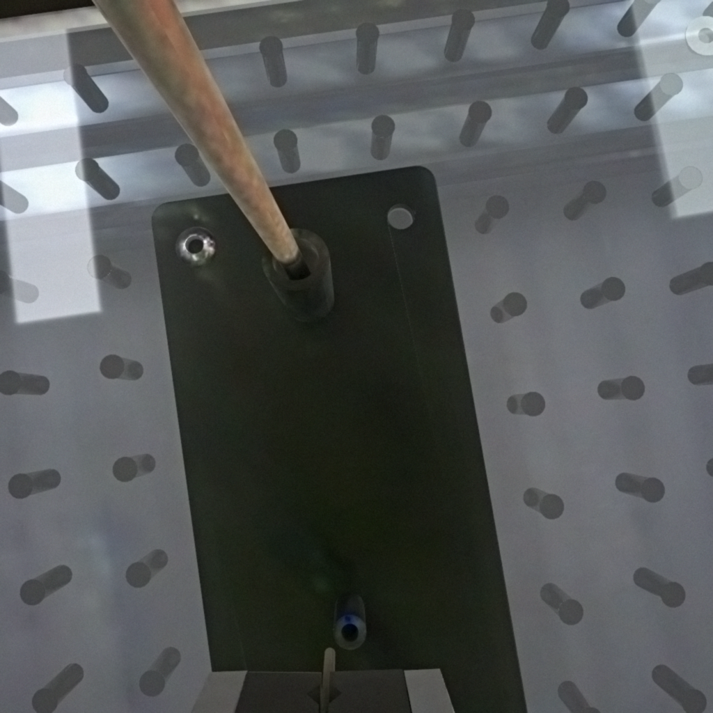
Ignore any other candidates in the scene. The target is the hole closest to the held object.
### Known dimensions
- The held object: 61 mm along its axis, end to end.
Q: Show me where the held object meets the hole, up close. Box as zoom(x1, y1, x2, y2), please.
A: zoom(260, 583, 390, 713)
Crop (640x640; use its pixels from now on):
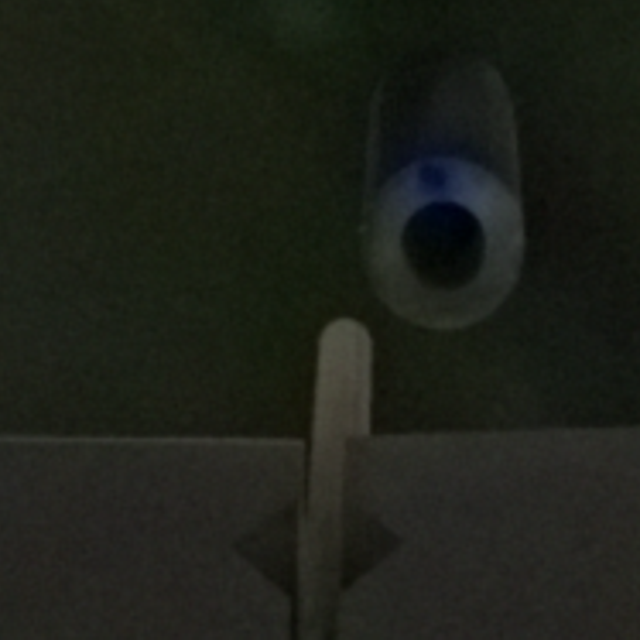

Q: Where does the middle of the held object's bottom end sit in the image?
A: (345, 343)

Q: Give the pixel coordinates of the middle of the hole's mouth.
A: (443, 246)

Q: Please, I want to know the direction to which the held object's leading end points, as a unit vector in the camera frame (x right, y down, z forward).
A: [-0.03, 0.14, 0.99]

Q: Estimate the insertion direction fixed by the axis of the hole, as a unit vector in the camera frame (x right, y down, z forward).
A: [-0.01, 0.08, 1.00]

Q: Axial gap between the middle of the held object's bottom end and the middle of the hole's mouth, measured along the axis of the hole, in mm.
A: 10 mm

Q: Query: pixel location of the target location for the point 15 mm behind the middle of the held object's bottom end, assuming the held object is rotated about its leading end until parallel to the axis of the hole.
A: (333, 519)

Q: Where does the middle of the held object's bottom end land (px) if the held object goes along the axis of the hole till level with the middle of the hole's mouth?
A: (352, 246)

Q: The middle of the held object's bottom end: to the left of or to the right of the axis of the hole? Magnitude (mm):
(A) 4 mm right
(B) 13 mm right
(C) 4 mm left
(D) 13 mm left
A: C

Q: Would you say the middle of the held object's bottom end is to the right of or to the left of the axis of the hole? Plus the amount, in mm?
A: 4 mm left

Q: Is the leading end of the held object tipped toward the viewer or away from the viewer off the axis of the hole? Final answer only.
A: away

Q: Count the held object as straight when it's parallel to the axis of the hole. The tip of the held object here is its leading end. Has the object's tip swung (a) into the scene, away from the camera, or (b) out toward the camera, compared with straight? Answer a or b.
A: a

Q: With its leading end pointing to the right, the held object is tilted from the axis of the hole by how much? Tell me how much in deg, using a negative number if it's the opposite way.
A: -1
